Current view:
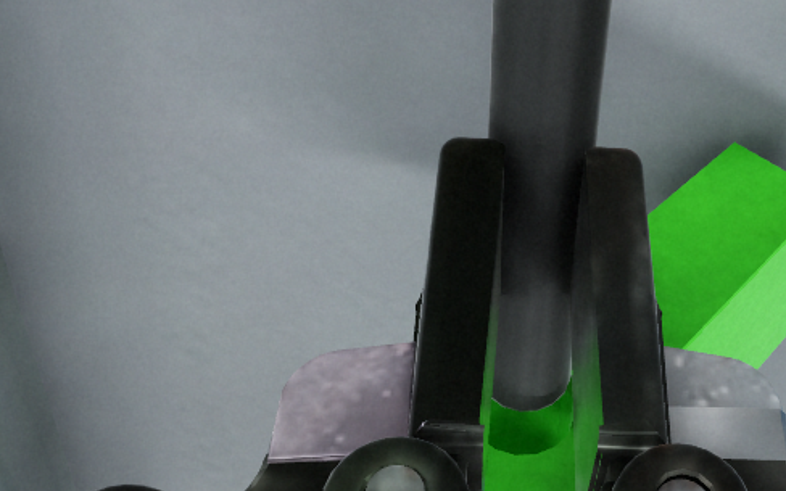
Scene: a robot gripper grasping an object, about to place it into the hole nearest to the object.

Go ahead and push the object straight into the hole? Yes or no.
No. Shift the object 2.2 mm towards the camera. Then guide it straight in.

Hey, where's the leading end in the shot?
[525, 380]

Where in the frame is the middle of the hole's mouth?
[522, 409]

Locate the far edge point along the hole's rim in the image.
[526, 367]

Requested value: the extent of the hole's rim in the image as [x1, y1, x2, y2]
[469, 367, 574, 455]

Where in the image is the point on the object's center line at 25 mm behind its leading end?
[534, 250]

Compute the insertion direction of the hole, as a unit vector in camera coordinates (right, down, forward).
[-0.11, 0.76, 0.65]

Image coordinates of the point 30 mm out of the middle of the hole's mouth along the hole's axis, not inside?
[536, 256]

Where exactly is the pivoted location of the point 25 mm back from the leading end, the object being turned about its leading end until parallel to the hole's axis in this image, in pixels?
[537, 252]
